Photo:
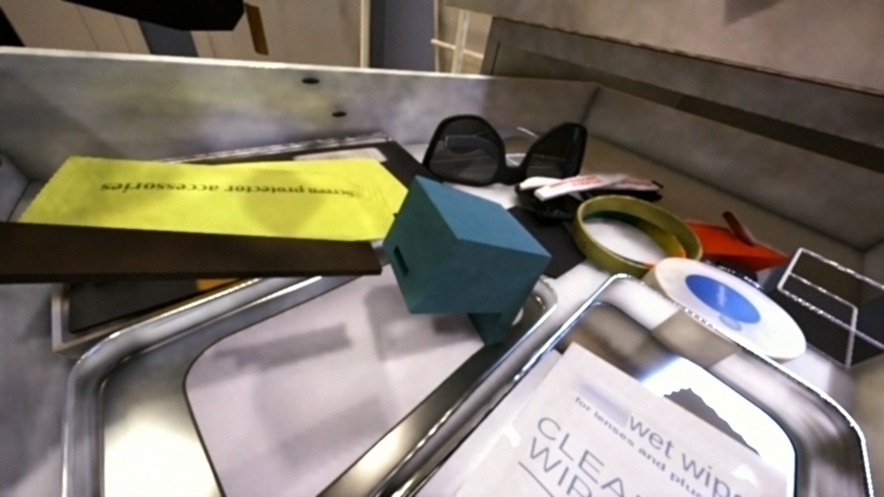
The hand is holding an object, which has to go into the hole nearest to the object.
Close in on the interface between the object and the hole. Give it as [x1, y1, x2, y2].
[170, 30, 470, 330]
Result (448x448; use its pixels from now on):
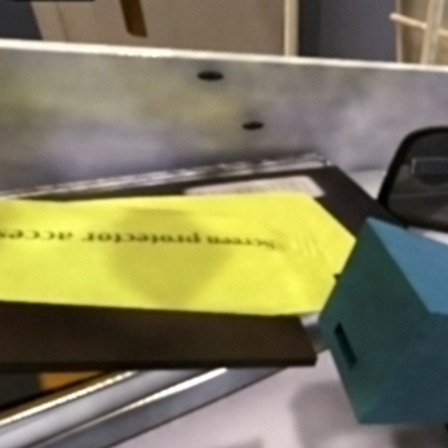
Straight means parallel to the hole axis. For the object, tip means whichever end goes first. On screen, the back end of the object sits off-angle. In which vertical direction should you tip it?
Up
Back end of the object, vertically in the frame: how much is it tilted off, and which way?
6°, down
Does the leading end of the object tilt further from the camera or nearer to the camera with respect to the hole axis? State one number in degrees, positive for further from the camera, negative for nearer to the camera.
-2
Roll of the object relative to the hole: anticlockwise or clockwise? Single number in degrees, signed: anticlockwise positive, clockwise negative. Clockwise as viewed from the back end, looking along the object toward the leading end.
-2
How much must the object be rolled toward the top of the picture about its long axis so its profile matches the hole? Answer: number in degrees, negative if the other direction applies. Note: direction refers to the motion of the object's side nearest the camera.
2
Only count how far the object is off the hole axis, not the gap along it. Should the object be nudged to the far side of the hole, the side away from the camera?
Yes
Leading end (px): (308,340)
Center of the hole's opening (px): (344,345)
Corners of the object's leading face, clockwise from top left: (302,316), (318,358), (314,367), (299,325)
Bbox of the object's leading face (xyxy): [299, 316, 318, 367]
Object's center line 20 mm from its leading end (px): (179,339)
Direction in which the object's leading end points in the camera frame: [0.81, 0.03, 0.58]
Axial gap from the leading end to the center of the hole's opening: 9.4 mm
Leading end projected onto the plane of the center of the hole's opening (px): (354,346)
